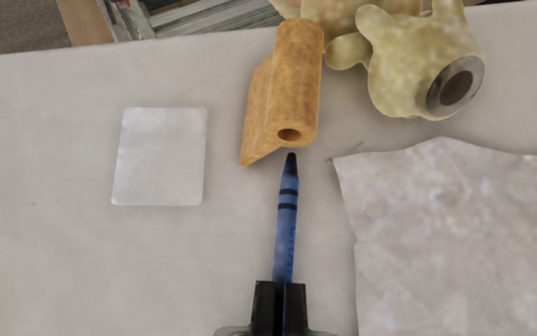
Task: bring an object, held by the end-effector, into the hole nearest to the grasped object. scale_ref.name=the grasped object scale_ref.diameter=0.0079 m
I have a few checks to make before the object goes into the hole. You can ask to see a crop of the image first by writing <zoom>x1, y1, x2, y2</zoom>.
<zoom>220, 100, 360, 240</zoom>
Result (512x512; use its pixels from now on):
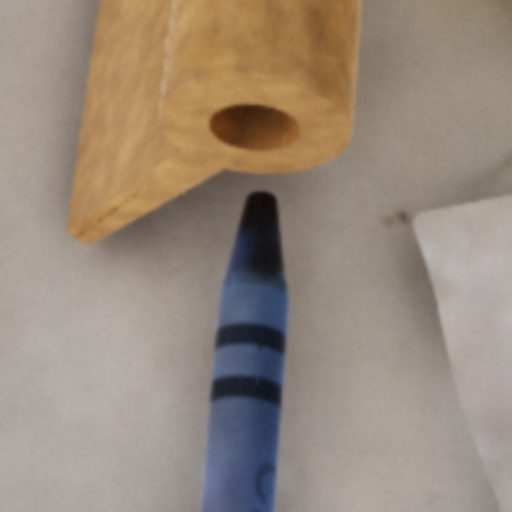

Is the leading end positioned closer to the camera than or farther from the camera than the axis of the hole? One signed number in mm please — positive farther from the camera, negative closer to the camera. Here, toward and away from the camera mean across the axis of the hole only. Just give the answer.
8.2

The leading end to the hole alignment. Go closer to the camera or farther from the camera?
Closer

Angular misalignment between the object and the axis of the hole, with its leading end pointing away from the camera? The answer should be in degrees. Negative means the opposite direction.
-3

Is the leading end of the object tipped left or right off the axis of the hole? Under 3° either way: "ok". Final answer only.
ok
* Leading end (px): (262, 195)
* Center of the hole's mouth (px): (254, 128)
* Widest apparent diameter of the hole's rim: 92 px
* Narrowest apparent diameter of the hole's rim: 46 px
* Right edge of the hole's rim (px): (300, 132)
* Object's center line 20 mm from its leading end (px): (248, 361)
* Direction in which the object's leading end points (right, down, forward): [0.09, -0.92, 0.39]
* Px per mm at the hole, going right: 9.0
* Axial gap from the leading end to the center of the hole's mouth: 4.0 mm
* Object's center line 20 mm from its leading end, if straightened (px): (246, 357)
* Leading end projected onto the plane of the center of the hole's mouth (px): (264, 164)
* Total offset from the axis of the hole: 8.4 mm
